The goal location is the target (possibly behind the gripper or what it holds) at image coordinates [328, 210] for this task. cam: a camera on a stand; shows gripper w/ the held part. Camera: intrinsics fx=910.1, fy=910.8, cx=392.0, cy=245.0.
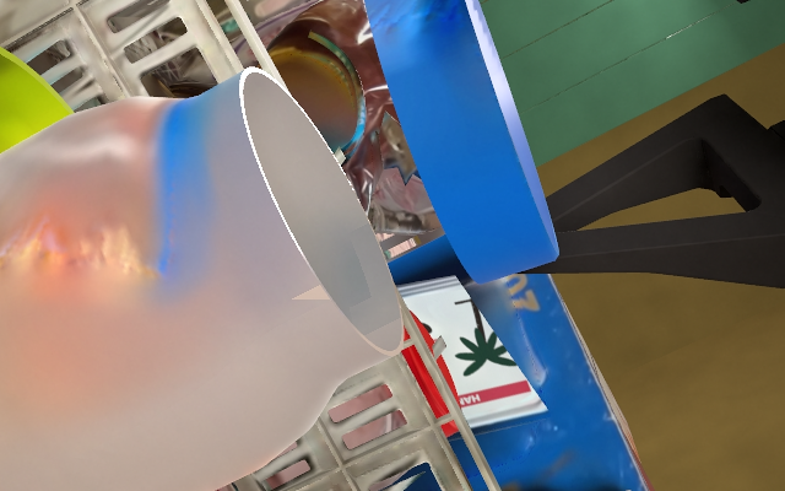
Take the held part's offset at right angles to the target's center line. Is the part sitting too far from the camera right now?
Yes

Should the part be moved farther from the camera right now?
No

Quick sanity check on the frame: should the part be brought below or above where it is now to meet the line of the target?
Below

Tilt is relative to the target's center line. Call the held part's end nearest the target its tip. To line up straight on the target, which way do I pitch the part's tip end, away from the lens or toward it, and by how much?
Toward the lens, 1.8°

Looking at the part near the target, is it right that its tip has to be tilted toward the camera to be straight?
Yes

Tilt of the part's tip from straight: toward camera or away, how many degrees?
Away, 1.8°

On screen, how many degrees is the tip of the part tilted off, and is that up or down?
7.7°, up
